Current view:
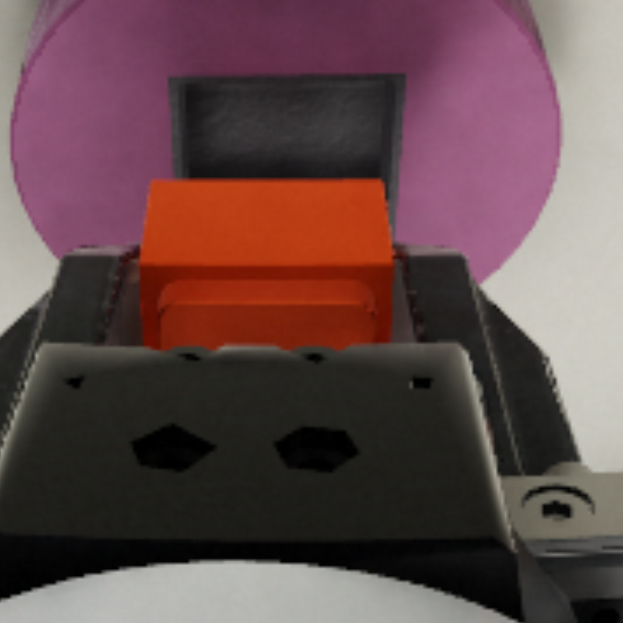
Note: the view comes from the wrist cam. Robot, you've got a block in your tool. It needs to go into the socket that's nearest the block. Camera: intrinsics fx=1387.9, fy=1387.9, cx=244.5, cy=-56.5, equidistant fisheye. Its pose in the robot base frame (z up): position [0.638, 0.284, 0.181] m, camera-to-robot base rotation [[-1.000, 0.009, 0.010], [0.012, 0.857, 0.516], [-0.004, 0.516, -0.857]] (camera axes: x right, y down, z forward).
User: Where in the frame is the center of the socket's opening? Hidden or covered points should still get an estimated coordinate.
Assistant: (286,166)

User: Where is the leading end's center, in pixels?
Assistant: (266,274)

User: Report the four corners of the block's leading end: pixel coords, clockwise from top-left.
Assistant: (150,179), (382,179), (373,360), (159,360)

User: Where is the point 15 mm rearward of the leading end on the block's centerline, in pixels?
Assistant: (266,340)

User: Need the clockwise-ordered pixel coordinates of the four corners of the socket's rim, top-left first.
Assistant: (177,83), (396,81), (386,240), (186,242)

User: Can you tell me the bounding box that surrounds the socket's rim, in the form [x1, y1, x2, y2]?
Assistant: [177, 81, 396, 242]

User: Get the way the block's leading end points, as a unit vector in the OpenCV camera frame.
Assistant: [0.01, -0.36, 0.93]

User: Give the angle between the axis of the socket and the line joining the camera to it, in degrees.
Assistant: 40°

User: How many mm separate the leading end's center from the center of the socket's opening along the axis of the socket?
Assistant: 24 mm

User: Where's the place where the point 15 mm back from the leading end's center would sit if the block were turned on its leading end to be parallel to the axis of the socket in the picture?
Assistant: (267,354)

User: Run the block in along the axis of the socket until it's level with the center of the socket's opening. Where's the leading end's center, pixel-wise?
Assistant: (265,164)

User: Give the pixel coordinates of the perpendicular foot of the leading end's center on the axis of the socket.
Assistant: (290,276)

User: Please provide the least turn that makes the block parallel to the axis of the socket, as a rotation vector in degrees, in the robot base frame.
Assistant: [-10, 0, 0]

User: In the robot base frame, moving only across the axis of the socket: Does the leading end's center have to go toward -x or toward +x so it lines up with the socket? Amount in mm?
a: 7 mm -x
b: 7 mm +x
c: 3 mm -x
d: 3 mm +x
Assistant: c

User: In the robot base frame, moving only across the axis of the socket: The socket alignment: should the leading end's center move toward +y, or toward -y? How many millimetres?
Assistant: 0 mm

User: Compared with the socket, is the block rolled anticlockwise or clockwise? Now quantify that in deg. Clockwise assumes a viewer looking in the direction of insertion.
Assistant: 0°

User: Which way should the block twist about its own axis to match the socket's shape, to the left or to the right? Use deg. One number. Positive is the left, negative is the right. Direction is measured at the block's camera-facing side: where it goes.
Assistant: 0

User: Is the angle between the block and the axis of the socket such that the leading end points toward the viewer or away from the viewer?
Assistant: away

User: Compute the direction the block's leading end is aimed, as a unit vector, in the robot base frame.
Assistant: [-0.01, 0.17, -0.99]

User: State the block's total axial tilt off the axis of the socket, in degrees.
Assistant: 10°
